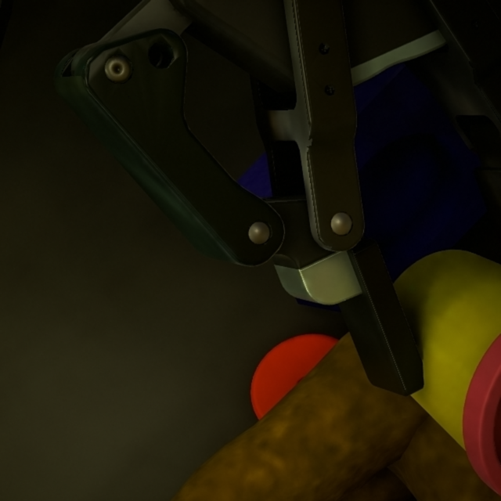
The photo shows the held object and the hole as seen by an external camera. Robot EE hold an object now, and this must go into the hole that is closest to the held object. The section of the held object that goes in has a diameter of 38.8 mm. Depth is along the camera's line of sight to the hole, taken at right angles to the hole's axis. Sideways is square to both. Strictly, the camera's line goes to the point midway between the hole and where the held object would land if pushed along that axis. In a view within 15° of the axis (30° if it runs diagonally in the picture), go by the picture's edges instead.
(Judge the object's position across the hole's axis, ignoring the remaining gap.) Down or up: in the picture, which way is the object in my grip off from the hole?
down
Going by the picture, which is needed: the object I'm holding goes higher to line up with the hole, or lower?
higher
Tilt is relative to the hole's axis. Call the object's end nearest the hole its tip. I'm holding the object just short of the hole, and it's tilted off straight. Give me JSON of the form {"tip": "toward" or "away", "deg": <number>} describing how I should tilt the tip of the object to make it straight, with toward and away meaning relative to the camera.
{"tip": "toward", "deg": 10}
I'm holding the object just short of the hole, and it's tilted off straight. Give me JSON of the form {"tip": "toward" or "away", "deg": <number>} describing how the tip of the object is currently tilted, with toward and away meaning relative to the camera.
{"tip": "away", "deg": 10}
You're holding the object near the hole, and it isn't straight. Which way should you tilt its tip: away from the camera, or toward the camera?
toward
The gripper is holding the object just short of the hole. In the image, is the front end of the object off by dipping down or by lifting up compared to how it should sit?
down
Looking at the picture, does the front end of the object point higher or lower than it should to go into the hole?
lower
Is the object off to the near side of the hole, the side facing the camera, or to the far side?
near
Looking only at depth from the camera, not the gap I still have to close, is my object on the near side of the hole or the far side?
It's on the near side.
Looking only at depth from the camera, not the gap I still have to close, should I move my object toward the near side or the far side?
Toward the far side.
